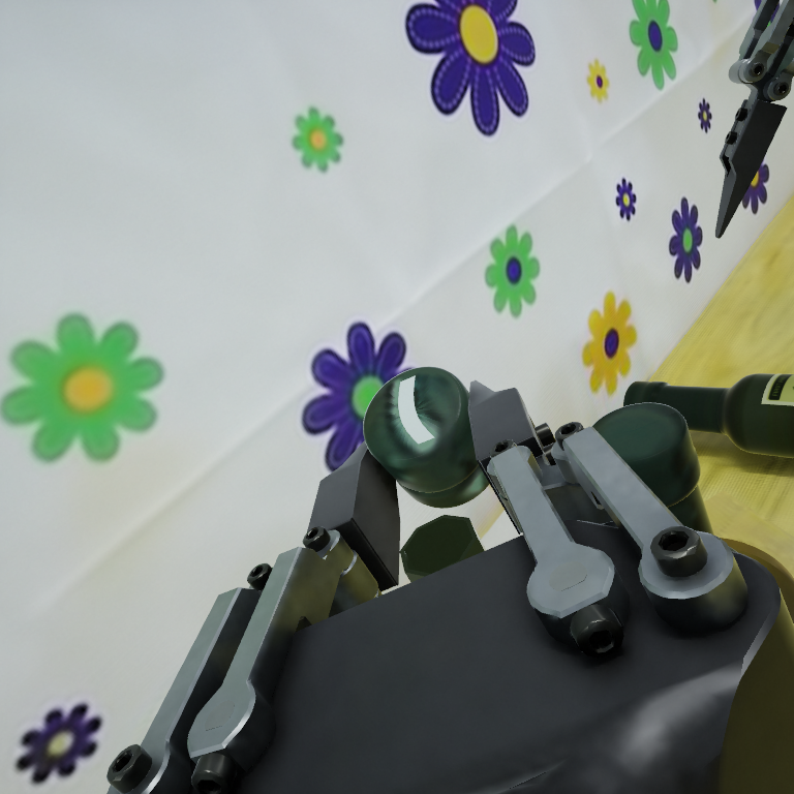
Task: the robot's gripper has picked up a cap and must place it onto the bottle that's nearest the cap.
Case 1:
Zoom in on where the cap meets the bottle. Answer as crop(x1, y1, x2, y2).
crop(360, 290, 680, 610)
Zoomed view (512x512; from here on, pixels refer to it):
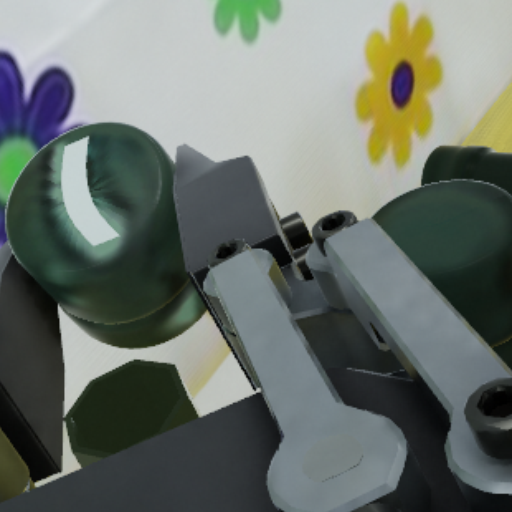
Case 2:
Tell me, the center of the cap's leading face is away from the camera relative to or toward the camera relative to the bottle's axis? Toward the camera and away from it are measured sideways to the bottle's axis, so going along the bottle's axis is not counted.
Away
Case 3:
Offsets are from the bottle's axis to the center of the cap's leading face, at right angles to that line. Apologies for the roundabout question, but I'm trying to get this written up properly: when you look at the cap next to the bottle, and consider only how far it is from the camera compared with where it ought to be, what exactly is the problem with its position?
It's too far from the camera
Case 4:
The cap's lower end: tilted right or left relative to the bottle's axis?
Right
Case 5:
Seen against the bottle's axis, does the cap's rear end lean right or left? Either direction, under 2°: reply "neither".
Left
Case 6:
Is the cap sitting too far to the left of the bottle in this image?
No
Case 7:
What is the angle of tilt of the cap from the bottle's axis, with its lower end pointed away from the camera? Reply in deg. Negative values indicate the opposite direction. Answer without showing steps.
22
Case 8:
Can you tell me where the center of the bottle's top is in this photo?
(123, 406)
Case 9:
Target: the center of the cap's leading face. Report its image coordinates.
(147, 273)
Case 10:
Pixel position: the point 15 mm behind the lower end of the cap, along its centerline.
(115, 234)
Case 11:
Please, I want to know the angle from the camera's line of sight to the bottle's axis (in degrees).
52
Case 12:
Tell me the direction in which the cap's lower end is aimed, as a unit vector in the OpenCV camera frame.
[0.44, 0.53, 0.72]
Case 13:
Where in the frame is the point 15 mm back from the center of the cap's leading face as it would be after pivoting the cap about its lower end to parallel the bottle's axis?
(115, 210)
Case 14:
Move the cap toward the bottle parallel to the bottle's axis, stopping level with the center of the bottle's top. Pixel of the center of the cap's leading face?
(194, 364)
